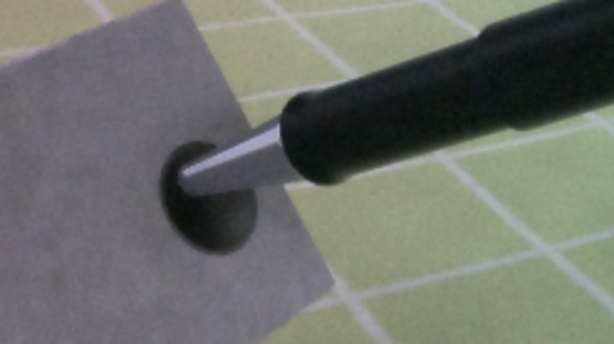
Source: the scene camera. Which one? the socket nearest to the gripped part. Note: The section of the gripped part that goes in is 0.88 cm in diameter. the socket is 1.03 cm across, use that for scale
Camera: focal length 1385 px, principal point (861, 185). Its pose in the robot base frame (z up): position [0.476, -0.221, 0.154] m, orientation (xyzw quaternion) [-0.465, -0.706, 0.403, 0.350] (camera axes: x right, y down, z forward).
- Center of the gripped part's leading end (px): (190, 180)
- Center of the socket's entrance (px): (210, 198)
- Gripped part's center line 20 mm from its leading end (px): (357, 127)
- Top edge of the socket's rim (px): (190, 147)
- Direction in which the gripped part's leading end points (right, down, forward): [-0.91, 0.23, 0.36]
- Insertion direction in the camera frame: [-0.90, 0.24, 0.37]
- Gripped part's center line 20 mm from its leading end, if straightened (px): (354, 126)
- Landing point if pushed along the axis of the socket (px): (169, 187)

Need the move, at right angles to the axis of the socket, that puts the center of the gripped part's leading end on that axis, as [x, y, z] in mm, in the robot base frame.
[-3.7, 1.1, -2.4]

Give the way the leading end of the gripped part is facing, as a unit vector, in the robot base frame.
[0.07, -0.88, -0.47]

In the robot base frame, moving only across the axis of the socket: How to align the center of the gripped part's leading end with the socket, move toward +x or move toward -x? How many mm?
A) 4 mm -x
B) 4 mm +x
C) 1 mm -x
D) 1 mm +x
A

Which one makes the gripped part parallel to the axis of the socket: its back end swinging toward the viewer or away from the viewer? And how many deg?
1 degree toward

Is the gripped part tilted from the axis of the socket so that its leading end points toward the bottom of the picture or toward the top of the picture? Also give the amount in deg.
0 degrees

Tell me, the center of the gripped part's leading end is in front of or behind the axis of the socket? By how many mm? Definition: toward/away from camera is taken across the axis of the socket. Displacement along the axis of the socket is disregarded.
4 mm in front

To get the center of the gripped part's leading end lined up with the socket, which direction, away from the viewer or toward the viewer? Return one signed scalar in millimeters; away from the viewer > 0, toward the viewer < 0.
+4

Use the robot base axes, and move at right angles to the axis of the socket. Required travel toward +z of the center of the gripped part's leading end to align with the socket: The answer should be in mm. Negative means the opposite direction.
-2

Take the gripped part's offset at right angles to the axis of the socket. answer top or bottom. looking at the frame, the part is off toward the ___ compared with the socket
top

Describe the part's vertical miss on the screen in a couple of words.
Too far up
